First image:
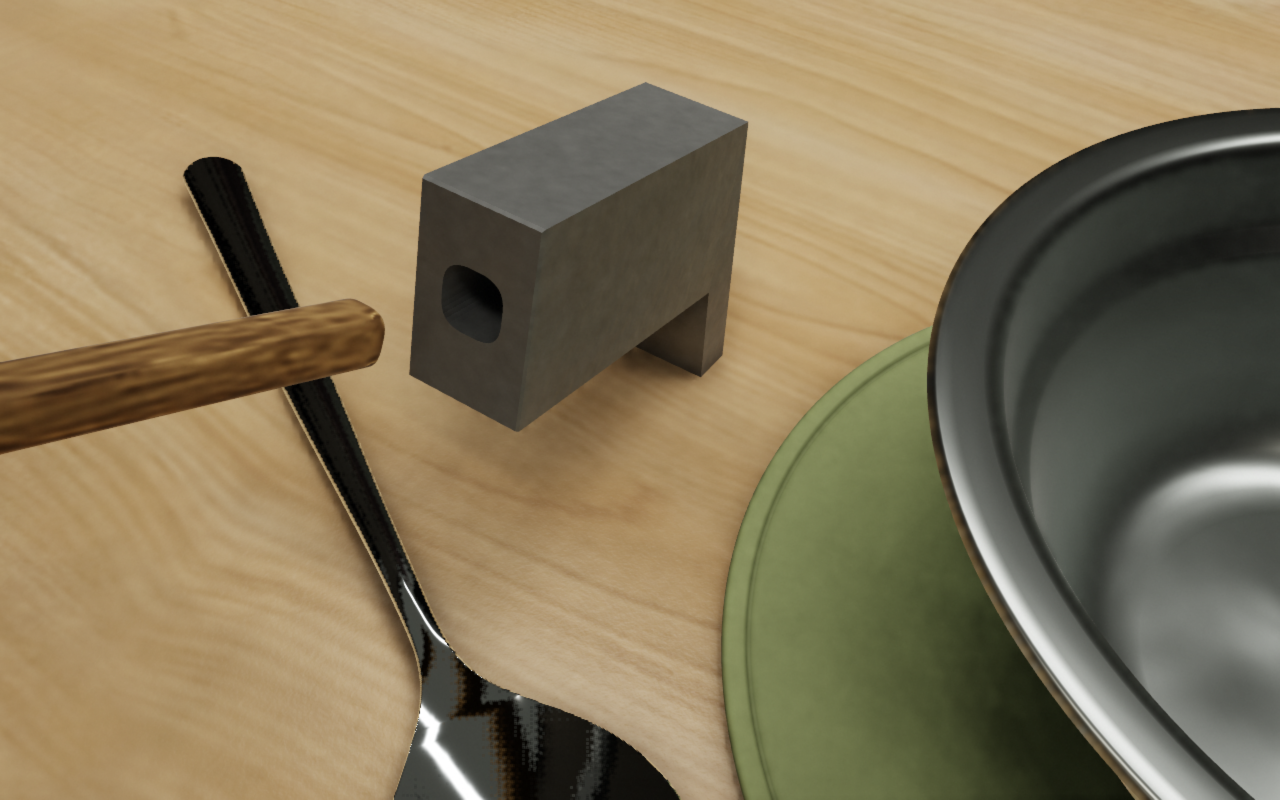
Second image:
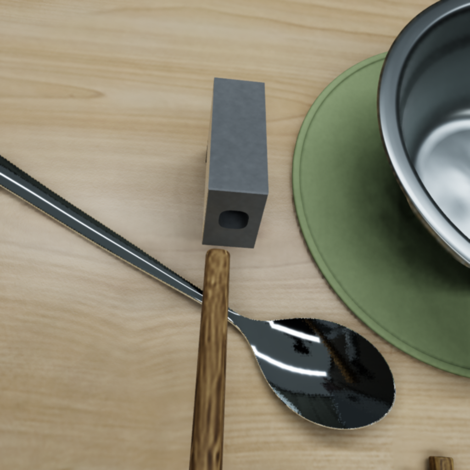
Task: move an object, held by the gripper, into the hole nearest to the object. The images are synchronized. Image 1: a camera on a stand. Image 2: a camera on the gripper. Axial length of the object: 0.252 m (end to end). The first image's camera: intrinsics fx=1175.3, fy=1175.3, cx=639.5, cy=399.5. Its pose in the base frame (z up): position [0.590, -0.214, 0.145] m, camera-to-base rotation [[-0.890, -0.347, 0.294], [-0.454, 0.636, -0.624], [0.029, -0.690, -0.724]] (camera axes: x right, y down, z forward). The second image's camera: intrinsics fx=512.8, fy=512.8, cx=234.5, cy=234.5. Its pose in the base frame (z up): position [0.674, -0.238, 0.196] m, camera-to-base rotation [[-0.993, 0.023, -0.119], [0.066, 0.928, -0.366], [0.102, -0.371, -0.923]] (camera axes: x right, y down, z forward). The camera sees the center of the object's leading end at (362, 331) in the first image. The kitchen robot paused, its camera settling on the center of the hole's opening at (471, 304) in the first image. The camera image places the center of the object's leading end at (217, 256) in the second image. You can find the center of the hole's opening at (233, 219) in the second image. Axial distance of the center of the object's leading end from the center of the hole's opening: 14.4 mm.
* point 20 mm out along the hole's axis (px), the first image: (358, 368)
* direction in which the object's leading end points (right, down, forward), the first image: [0.49, -0.20, 0.85]
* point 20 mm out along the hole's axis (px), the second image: (232, 273)
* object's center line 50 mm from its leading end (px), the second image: (209, 406)
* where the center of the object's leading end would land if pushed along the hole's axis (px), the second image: (219, 218)
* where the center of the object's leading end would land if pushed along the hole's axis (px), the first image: (442, 288)

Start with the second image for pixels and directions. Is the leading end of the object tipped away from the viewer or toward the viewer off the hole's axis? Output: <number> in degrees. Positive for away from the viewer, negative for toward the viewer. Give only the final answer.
14

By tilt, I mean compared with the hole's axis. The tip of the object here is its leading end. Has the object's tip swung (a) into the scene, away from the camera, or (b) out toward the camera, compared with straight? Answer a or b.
a

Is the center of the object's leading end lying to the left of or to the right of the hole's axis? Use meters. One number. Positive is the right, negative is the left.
-0.005

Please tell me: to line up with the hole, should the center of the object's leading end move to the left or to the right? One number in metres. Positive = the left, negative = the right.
-0.005

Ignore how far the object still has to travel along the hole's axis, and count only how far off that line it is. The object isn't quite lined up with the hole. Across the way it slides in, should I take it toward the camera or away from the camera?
away

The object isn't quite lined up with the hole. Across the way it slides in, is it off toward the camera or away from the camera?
toward

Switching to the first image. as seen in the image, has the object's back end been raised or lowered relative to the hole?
it's been raised.
